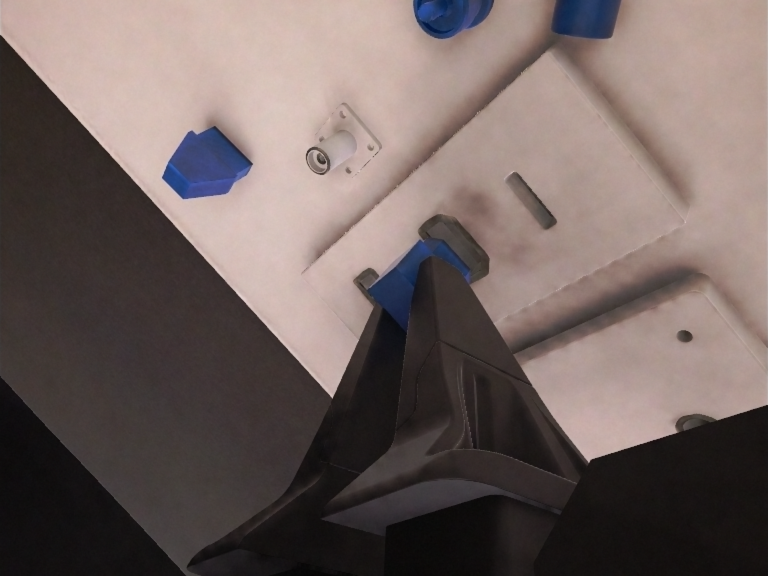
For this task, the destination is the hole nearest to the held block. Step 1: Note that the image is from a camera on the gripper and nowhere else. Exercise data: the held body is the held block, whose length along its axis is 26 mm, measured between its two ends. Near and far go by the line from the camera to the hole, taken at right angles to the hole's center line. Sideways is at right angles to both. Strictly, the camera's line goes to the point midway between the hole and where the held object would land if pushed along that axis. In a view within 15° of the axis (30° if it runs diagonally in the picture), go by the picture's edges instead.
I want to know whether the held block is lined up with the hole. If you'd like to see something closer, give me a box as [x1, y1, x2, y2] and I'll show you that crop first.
[380, 200, 540, 360]
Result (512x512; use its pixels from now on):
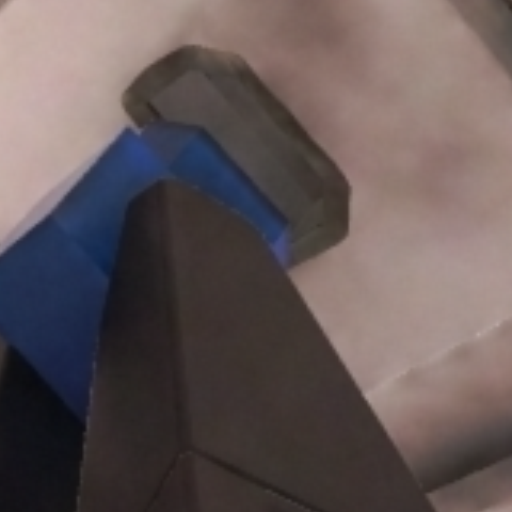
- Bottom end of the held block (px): (212, 200)
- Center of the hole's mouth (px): (244, 155)
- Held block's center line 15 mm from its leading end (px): (146, 285)
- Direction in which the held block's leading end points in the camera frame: [0.44, -0.49, 0.75]
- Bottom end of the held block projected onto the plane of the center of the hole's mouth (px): (251, 154)
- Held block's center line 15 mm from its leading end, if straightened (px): (135, 291)

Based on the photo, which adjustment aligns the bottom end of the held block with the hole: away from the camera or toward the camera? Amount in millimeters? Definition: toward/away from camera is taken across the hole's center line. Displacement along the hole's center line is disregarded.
1 mm away

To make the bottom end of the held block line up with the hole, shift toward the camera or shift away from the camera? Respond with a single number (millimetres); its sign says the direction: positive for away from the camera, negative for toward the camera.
1

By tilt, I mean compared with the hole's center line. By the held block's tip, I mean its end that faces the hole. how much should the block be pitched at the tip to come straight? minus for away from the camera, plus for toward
+5°

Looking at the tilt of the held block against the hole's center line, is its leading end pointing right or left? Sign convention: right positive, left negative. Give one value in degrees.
-1
